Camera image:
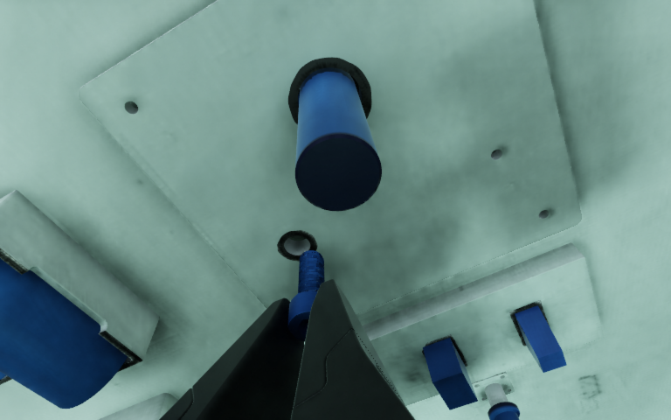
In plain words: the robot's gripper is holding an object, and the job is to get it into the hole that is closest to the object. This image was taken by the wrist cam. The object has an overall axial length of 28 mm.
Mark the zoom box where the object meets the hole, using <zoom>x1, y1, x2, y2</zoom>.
<zoom>240, 210, 350, 320</zoom>
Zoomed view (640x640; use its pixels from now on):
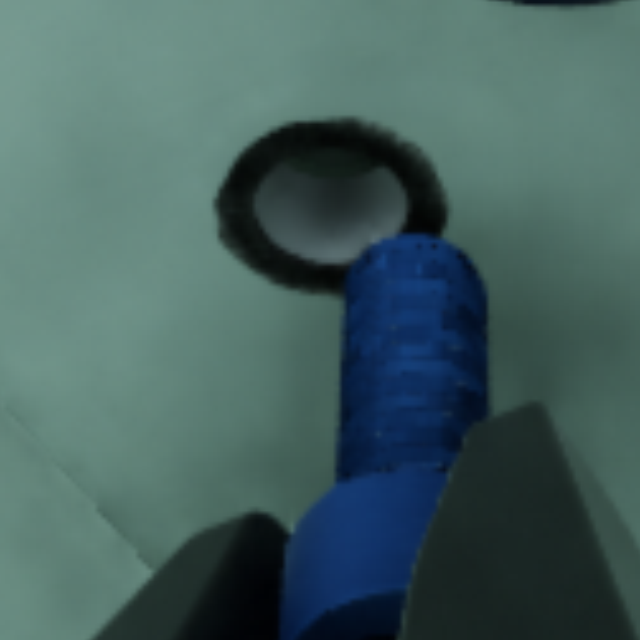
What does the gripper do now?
Shift the object 4.8 mm left and 1.9 mm closer to the camera. Then push it straight in.
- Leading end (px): [415, 289]
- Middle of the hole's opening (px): [331, 211]
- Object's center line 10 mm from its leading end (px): [414, 414]
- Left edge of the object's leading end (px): [343, 288]
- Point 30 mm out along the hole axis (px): [317, 612]
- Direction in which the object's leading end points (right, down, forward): [-0.04, -0.55, 0.83]
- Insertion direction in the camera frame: [-0.06, -0.54, 0.84]
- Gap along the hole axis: 4.6 mm
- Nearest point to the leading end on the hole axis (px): [329, 262]
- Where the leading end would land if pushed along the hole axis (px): [415, 237]
